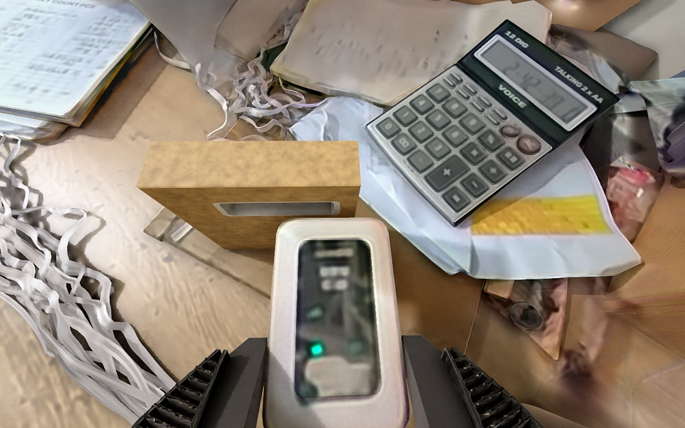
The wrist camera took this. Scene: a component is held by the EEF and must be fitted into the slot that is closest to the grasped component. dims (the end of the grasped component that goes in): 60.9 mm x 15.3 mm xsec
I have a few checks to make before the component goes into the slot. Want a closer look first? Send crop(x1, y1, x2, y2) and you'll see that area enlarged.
crop(130, 58, 500, 428)
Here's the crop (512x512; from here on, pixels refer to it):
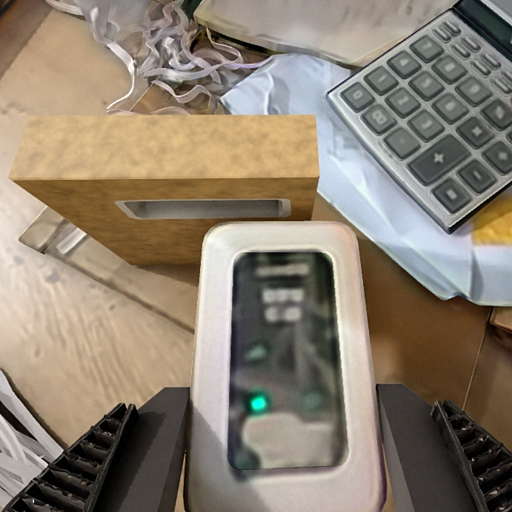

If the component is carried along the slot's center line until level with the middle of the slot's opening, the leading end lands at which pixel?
[280, 211]

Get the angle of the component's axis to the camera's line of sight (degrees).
69

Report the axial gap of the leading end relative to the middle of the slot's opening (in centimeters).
0.62

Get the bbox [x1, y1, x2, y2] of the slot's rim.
[121, 199, 283, 218]

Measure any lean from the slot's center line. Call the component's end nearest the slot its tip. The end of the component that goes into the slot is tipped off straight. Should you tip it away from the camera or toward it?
away

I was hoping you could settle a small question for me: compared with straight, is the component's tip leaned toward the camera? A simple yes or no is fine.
Yes

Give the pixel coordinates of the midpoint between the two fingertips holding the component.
[284, 366]

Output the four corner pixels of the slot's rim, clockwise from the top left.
[121, 201], [283, 199], [283, 216], [137, 218]

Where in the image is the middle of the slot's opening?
[207, 209]

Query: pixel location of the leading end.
[280, 225]

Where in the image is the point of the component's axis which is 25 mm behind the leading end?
[281, 285]
